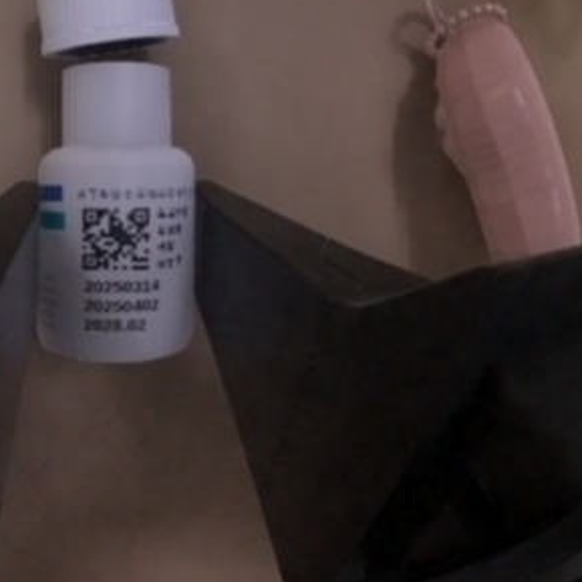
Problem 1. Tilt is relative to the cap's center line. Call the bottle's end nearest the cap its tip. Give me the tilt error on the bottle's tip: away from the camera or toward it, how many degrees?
Away from the camera, 8°
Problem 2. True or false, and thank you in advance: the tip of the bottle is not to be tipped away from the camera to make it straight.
True
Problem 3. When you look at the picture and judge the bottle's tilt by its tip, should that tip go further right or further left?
The tip should go further left.
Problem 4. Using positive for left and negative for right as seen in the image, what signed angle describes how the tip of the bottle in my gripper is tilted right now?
-7°
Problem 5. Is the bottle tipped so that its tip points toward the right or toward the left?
Its tip points toward the right.
